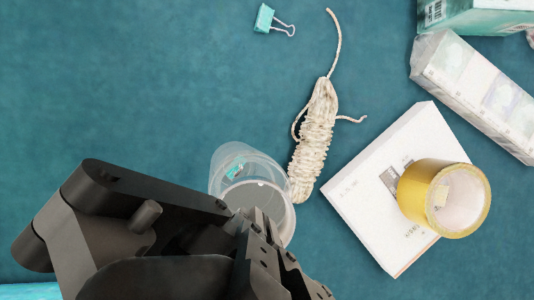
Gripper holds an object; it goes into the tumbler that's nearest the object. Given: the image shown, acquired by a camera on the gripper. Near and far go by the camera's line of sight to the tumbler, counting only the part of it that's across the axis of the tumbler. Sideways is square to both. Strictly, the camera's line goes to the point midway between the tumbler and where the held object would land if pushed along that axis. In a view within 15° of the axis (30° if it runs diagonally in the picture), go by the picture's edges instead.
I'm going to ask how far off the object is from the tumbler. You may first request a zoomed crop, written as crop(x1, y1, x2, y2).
crop(170, 130, 340, 300)
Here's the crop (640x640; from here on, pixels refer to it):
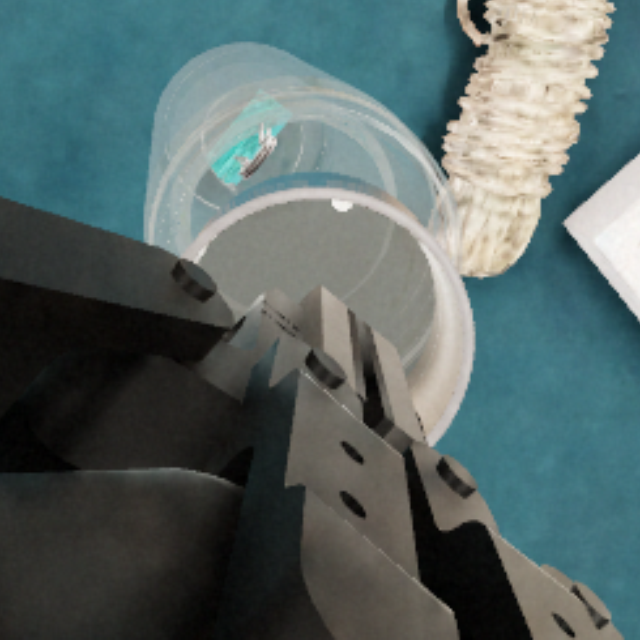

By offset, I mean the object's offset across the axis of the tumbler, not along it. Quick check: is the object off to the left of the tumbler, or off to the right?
It's off to the left.

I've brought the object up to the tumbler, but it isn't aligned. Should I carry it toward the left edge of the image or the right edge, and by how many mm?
The right edge, 3.7 mm

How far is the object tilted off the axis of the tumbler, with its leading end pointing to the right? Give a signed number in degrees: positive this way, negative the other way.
7

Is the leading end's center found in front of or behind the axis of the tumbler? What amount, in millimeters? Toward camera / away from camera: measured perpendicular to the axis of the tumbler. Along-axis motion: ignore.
Behind, 1.7 mm

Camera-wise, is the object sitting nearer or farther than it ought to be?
farther

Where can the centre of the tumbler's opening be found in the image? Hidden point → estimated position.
(312, 257)

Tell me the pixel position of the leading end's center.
(313, 303)

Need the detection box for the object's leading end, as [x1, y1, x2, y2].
[179, 171, 446, 431]

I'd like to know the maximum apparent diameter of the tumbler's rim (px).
279 px

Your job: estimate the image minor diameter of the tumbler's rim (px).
265 px

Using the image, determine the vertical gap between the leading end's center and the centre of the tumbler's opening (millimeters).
19.6 mm

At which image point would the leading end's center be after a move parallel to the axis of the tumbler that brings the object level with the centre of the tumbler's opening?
(299, 273)
